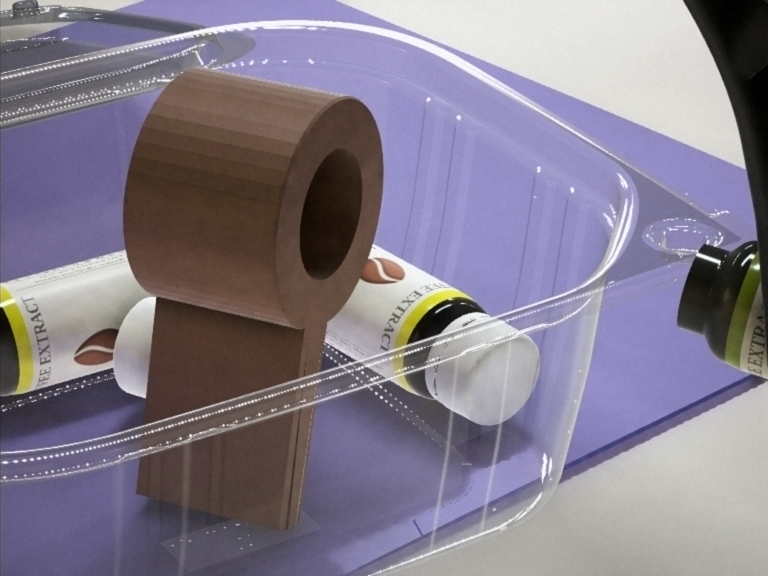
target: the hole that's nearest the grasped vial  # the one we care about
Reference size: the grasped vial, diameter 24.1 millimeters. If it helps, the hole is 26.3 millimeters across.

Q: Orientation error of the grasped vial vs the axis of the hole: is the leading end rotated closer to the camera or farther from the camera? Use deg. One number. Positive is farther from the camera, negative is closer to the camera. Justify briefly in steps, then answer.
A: If it were straight, the grasped vial would be seen about 72° from end-on
It's seen about 79° from end-on
Its tail end leans 79 - 72 = 7° farther from the camera, so its leading end points closer to the camera
Answer: -7
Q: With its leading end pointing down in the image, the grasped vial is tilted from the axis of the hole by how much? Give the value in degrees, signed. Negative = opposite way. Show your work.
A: Leading end at (692, 286)
10 mm back along its center line: (744, 302)
If it were straight, that would be at (744, 296)
The difference has a component of 5.3 px down in the image
At about 5.52 px/mm, that's 5.3 / 5.52 = 1.0 mm
Its tail end leans asin(1.0 / 10) = 6° that way, so its leading end points up in the image
Answer: -6
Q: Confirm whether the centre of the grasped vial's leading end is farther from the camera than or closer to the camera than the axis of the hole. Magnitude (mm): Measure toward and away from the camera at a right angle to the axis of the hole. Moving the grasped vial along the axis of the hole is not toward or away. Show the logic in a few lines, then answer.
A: Leading end at (692, 286), hole at (331, 214)
Gap along the axis ≈ 74.8 mm
Pushed straight in, it lands at (328, 209)
Its miss has a component of 4.4 px closer to the camera
Scale that way ≈ 2.18 px/mm
Offset = 4.4 / 2.18 = 2.0 mm
Answer: Closer, 2.0 mm
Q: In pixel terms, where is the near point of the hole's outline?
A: (302, 208)
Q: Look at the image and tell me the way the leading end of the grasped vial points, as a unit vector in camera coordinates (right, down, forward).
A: [-0.91, -0.30, 0.28]
